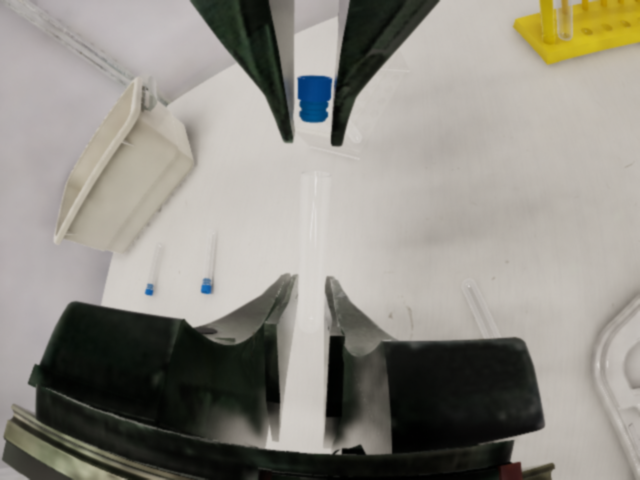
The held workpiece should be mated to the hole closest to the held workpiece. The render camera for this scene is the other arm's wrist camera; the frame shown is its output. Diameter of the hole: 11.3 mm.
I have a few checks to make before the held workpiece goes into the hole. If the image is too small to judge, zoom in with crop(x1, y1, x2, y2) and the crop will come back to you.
crop(220, 80, 380, 240)
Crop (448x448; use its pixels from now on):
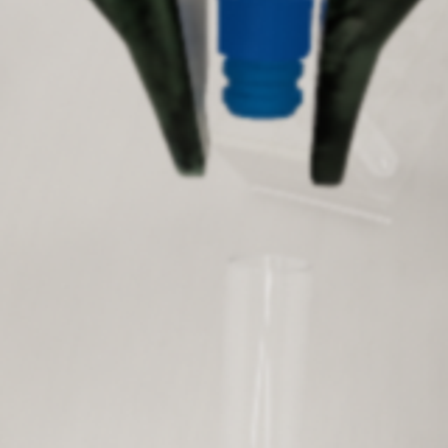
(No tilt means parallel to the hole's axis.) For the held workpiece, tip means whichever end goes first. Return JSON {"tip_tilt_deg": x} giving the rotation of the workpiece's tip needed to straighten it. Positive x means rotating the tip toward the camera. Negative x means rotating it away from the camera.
{"tip_tilt_deg": 14}
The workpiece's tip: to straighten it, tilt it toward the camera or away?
Toward, by 14°.
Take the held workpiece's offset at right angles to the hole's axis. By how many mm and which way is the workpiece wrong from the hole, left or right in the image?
2 mm left
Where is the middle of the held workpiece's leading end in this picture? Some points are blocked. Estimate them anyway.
(261, 111)
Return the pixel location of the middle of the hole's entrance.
(269, 262)
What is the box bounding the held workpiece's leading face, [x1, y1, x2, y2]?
[221, 101, 301, 121]
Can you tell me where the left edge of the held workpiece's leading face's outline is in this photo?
(221, 110)
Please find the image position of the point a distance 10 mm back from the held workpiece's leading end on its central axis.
(264, 40)
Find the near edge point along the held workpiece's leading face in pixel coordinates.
(260, 121)
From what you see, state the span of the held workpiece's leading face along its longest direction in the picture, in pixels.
80
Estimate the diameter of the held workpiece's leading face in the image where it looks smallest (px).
20
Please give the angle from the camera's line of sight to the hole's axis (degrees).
80
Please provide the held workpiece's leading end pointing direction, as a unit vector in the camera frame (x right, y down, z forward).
[-0.04, 0.81, 0.59]
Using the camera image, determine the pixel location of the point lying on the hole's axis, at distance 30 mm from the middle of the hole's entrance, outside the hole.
(279, 50)
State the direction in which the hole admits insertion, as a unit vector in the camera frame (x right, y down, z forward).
[-0.05, 0.92, 0.38]
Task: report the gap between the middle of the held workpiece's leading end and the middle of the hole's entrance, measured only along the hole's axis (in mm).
21
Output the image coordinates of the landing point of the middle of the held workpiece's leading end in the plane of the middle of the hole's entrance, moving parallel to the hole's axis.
(254, 261)
